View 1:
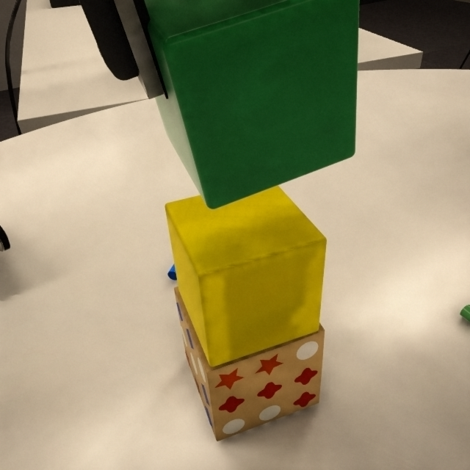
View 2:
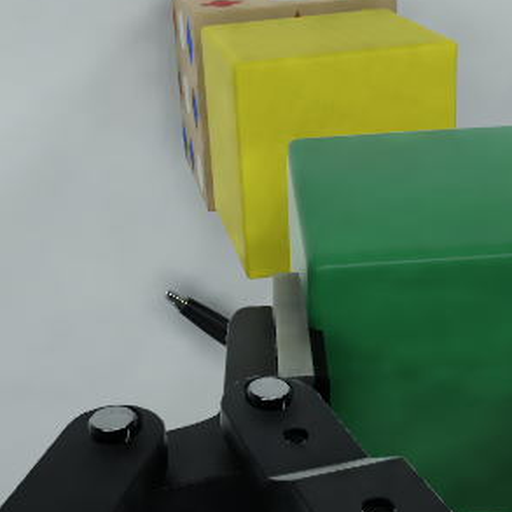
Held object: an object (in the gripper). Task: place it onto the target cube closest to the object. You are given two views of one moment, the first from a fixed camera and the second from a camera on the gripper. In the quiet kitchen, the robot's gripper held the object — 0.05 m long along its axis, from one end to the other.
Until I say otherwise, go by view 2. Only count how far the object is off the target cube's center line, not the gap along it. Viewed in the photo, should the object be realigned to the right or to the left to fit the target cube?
Left

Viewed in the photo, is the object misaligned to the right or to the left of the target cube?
Right

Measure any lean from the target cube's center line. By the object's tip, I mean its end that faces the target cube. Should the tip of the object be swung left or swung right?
It should be swung left.

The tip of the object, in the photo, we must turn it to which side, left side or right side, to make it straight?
left

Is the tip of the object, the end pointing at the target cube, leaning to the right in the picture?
Yes

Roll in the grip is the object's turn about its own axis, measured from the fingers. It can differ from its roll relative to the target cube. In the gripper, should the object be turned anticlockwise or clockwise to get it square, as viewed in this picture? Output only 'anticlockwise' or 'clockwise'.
clockwise

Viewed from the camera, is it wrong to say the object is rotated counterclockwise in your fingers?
No

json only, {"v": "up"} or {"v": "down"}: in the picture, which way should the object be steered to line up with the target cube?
{"v": "up"}

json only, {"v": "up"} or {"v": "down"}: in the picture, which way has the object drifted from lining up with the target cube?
{"v": "down"}

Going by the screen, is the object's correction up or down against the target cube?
The correction is up on the screen.

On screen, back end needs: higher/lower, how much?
Higher, 5°

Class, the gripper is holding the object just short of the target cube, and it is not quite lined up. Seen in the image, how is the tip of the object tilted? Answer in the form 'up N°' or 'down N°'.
up 5°
